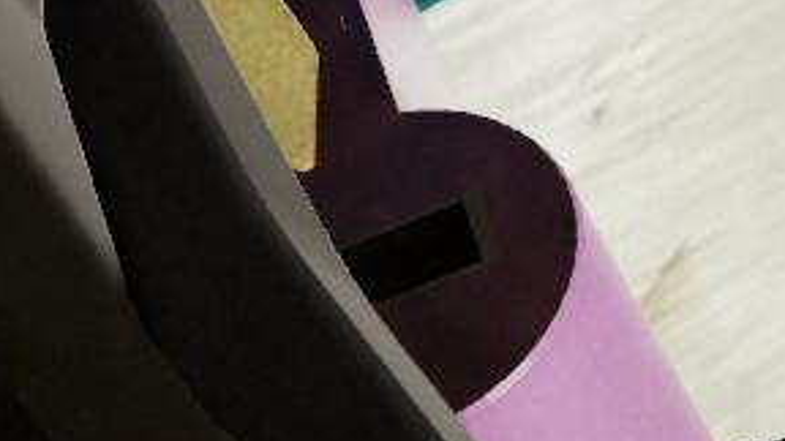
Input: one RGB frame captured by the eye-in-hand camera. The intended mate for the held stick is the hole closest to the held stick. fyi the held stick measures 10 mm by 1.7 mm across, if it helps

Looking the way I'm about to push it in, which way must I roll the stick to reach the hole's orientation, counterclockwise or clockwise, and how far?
Clockwise, 11°.
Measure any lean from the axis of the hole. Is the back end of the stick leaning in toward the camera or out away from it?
toward
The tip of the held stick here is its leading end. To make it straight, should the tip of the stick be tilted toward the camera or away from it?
The tip should be tilted 7° toward the camera.
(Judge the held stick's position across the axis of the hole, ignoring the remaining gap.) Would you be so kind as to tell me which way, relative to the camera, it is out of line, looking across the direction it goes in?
Away from the camera
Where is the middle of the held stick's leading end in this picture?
(304, 160)
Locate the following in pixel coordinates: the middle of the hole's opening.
(378, 268)
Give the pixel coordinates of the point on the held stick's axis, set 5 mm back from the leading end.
(274, 120)
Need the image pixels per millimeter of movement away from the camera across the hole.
10.8
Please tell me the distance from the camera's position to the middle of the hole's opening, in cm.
16.9 cm
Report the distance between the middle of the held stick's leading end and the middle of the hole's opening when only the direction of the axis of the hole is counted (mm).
10.0 mm
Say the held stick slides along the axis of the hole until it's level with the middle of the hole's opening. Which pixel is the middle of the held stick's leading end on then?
(362, 252)
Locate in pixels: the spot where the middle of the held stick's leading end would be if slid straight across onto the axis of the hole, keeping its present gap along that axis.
(319, 176)
